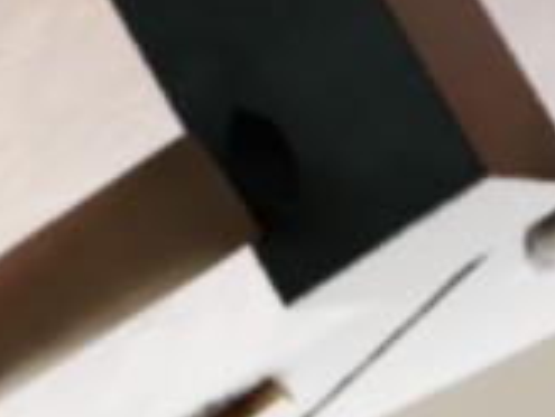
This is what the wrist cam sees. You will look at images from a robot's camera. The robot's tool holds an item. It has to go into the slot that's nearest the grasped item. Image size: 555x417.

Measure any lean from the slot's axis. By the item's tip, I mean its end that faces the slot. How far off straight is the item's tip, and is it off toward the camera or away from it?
9°, away from the camera

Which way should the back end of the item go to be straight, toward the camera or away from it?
Away from the camera, by 9°.

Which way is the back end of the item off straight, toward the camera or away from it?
Toward the camera, by 9°.

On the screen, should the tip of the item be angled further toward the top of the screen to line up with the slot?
No

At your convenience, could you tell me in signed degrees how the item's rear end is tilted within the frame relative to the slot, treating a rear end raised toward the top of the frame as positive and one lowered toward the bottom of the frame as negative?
-11°

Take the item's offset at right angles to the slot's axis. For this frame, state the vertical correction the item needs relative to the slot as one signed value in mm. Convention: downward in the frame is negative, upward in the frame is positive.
+2.6 mm

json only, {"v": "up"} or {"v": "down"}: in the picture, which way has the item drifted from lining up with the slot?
{"v": "down"}

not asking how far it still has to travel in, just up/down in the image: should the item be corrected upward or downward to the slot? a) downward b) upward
b

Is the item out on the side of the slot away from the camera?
Yes

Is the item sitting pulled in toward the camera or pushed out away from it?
Pushed out away from the camera, 3.4 mm.
